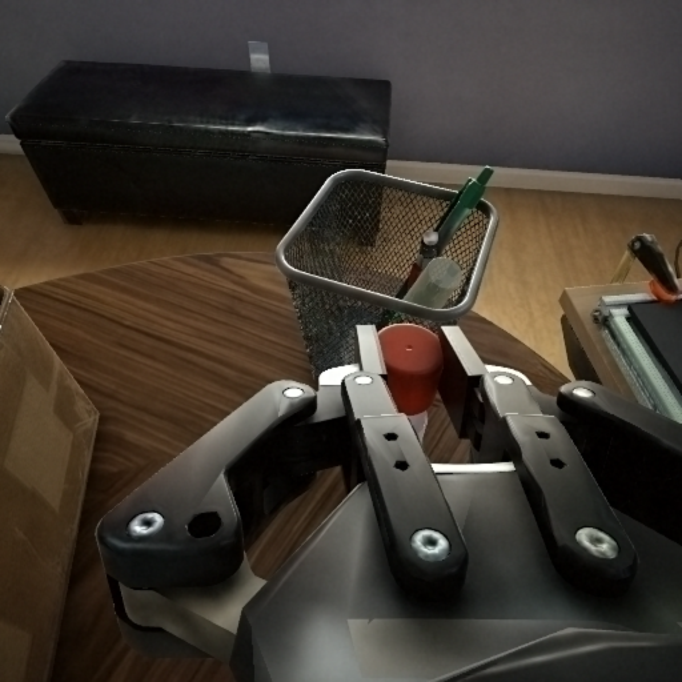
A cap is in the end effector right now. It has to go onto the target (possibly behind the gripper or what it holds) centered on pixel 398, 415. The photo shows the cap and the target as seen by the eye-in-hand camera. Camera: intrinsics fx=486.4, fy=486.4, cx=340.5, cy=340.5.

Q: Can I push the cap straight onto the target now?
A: No. Tilt the cap's tail end 5° nearer to the camera, pivoting on its lower end. Move the cap 1.8 mm to the right. Then guide it straight on.
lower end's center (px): (400, 387)
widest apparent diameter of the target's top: 59 px
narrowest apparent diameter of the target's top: 50 px
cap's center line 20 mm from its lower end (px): (408, 350)
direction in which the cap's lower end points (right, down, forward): [-0.04, 0.70, 0.71]
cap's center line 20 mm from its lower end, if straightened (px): (408, 354)
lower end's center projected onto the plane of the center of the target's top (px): (394, 414)
